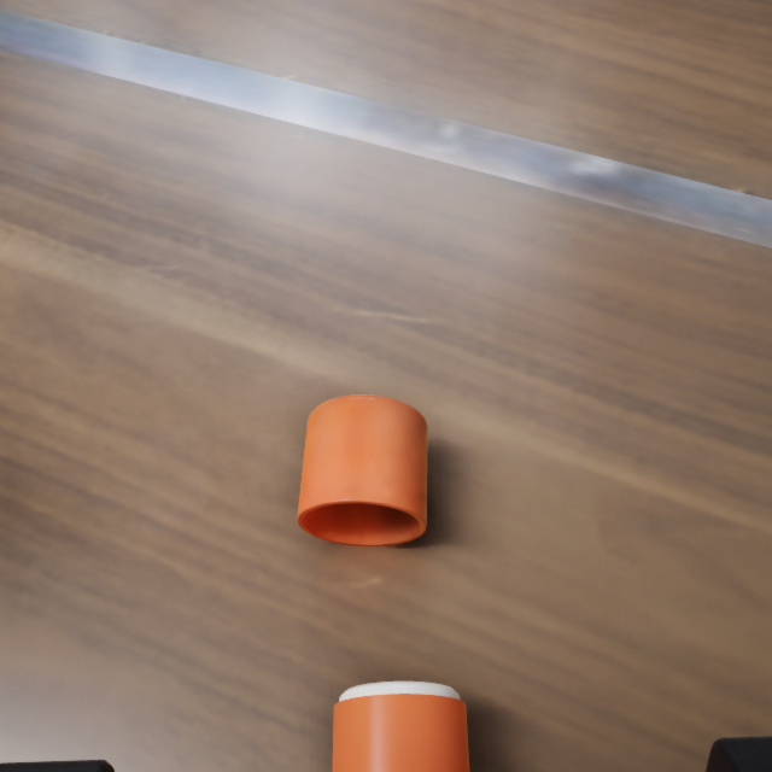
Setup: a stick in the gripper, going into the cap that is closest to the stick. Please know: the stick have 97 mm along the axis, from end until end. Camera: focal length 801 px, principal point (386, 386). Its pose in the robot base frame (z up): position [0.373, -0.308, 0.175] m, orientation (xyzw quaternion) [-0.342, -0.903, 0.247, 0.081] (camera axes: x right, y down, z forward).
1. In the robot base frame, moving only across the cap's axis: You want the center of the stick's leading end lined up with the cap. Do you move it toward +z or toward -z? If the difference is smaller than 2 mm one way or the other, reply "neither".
neither
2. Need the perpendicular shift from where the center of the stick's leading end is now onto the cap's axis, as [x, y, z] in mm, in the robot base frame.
[6.6, -6.3, -0.7]
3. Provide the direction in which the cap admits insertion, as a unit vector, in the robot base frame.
[-0.69, -0.73, 0.00]
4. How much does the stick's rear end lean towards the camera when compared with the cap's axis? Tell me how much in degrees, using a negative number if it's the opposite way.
2
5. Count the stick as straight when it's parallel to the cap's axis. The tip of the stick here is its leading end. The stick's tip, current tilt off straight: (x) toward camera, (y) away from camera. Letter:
y
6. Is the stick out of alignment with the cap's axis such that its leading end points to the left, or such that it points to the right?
left
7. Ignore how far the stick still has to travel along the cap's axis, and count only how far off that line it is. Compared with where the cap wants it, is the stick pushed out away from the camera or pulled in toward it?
Pulled in
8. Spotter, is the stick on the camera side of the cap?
Yes
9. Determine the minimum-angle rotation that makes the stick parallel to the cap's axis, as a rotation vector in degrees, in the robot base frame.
[-1, 1, -3]
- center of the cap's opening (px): (361, 525)
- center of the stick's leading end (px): (399, 692)
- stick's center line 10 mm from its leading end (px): (400, 750)
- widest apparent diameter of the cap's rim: 118 px
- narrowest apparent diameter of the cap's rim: 41 px
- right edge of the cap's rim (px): (421, 528)
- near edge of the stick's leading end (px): (401, 679)
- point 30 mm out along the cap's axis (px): (352, 673)
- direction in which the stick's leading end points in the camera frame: [-0.01, -0.85, 0.52]
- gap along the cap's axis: 33.2 mm
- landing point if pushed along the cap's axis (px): (404, 525)
